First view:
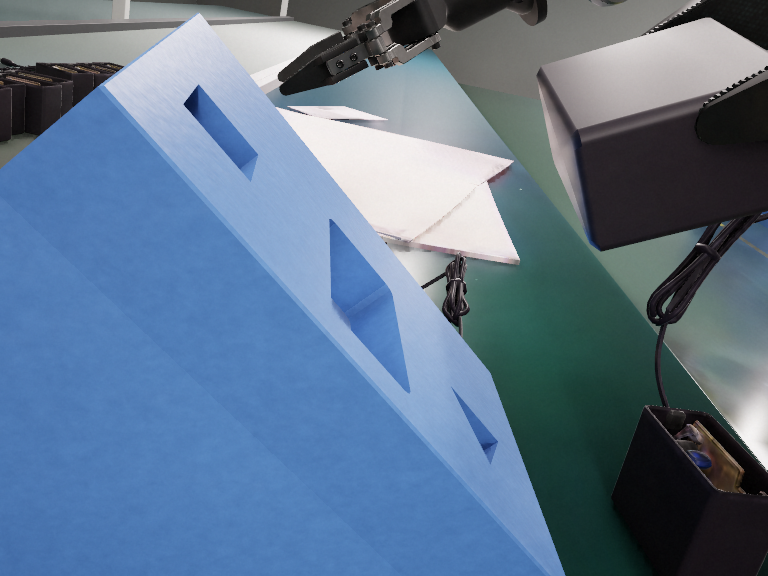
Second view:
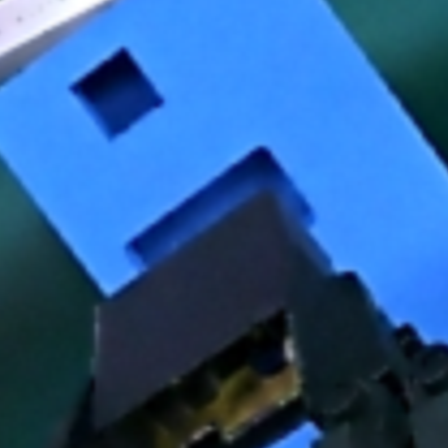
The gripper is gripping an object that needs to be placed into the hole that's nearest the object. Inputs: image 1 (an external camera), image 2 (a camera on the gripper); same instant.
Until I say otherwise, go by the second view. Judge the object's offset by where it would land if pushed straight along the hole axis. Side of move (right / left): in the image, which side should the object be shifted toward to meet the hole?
Right

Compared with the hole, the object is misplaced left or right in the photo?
Left

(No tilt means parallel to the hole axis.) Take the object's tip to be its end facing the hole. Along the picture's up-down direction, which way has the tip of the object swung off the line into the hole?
Upward

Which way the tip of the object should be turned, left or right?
It should be turned to the right.

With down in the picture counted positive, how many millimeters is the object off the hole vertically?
-1.4 mm
